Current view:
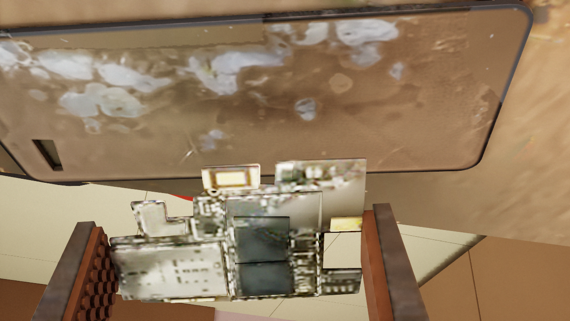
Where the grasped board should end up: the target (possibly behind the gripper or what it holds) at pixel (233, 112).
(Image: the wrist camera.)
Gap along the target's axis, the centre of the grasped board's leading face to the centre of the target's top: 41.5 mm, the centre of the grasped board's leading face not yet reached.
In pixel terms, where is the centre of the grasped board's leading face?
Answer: (236, 235)

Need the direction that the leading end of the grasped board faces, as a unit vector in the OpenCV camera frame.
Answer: [-0.01, -0.59, 0.81]

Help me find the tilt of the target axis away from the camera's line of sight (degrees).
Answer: 51°

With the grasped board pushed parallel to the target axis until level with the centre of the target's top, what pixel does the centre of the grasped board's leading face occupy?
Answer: (245, 114)

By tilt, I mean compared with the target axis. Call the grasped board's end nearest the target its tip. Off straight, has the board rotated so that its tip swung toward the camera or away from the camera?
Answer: Away from the camera

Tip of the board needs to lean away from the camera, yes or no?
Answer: No

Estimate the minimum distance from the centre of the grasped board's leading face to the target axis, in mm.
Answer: 4 mm
